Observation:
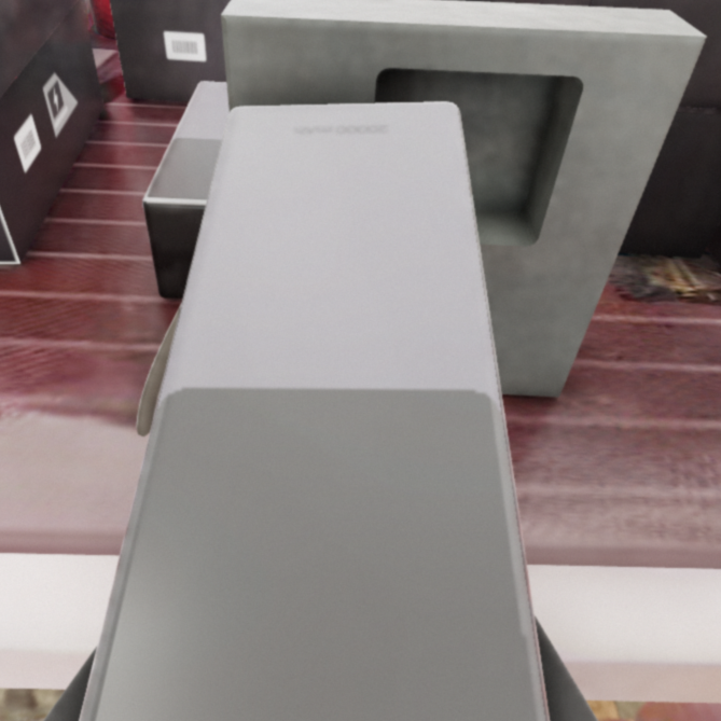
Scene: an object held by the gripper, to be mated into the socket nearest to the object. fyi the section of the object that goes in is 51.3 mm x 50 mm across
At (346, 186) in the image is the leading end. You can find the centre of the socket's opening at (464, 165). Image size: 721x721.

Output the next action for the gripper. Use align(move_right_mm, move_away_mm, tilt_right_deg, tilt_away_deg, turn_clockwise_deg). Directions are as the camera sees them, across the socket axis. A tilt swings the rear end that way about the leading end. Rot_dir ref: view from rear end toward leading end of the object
align(31.2, 8.8, 2, -12, 4)
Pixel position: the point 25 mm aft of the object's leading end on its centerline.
(343, 260)
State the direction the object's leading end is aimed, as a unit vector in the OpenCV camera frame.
[0.04, -0.80, 0.60]
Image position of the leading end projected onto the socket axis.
(473, 201)
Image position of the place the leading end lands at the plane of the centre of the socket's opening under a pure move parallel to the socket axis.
(348, 152)
